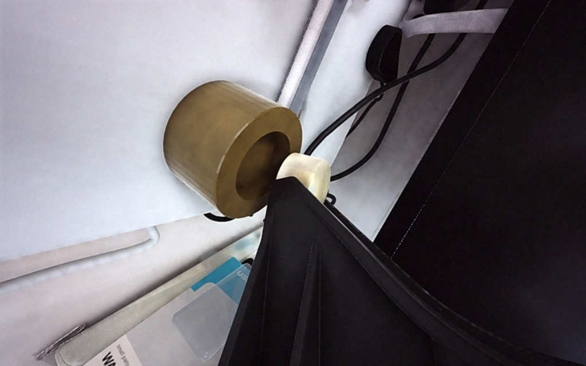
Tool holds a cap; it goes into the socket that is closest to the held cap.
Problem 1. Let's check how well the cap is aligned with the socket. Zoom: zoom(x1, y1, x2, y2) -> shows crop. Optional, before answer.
zoom(200, 80, 340, 220)
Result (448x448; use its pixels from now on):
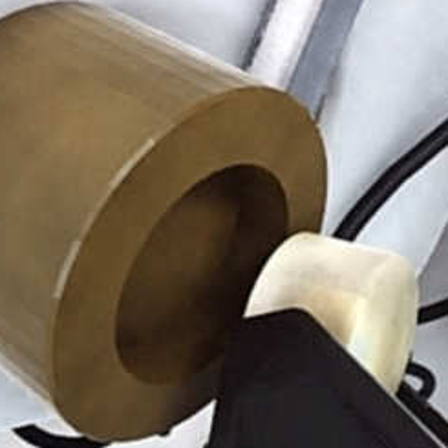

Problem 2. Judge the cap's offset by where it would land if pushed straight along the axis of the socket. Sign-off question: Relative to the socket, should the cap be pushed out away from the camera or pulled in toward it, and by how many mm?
In toward the camera, 18 mm

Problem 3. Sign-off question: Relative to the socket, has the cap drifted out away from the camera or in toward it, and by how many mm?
Out away from the camera, 18 mm

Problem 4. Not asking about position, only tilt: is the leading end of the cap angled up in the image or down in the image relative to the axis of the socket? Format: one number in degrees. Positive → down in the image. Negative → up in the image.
14

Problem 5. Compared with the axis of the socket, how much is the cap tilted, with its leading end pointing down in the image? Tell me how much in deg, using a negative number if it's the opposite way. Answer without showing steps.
14

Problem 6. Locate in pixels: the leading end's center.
(286, 324)

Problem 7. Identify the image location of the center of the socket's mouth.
(209, 279)

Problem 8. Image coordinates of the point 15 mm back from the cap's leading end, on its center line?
(372, 349)

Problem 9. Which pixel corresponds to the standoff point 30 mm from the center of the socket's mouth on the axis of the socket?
(381, 387)

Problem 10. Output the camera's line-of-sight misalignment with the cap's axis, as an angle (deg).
65°

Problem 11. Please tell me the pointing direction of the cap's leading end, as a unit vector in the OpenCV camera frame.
[-0.88, -0.26, 0.41]

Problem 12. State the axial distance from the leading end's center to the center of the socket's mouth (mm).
5 mm

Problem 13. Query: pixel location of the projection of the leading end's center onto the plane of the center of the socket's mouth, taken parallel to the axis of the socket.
(260, 308)

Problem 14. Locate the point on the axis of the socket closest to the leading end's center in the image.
(237, 297)

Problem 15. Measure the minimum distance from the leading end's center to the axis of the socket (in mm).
18 mm
